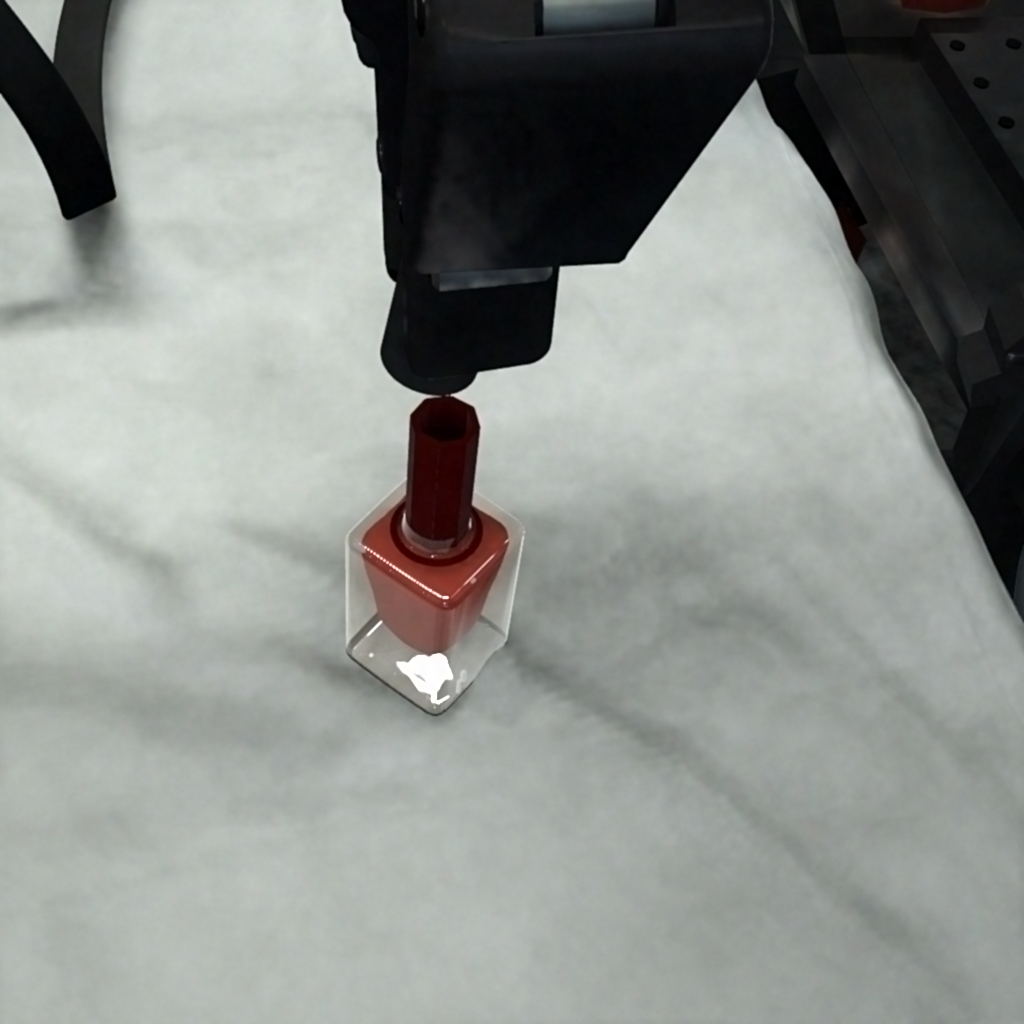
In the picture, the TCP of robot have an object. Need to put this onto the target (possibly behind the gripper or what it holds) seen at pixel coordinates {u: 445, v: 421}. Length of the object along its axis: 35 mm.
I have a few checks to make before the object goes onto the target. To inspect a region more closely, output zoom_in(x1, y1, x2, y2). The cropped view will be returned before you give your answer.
zoom_in(360, 280, 590, 510)
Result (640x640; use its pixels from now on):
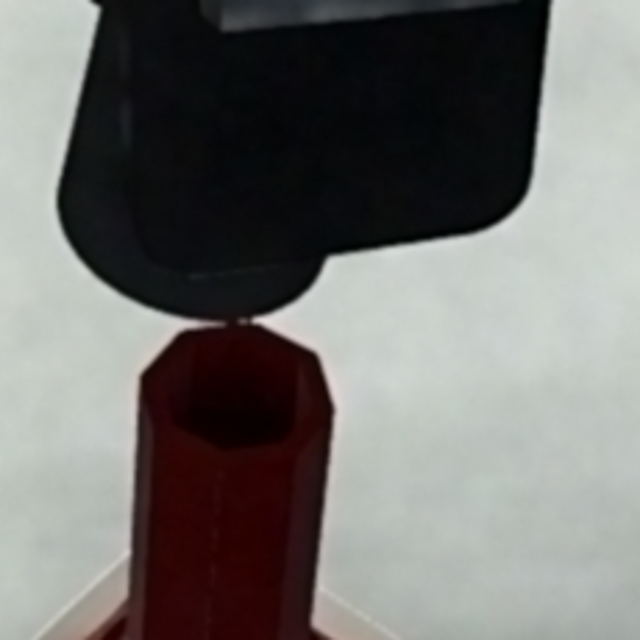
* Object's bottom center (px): (192, 222)
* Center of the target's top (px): (237, 393)
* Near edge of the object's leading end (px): (185, 323)
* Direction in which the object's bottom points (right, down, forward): [-0.24, 0.61, 0.76]
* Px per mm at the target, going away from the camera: 11.8
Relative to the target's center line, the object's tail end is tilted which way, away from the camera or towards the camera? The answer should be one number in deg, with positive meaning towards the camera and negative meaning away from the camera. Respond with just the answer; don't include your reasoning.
-1
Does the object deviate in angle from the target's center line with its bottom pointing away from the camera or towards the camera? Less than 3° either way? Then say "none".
none
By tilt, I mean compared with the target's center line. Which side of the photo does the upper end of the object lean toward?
The right.
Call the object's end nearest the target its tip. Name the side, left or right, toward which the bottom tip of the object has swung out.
left
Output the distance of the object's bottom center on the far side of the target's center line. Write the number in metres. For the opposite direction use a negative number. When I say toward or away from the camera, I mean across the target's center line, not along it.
-0.0007
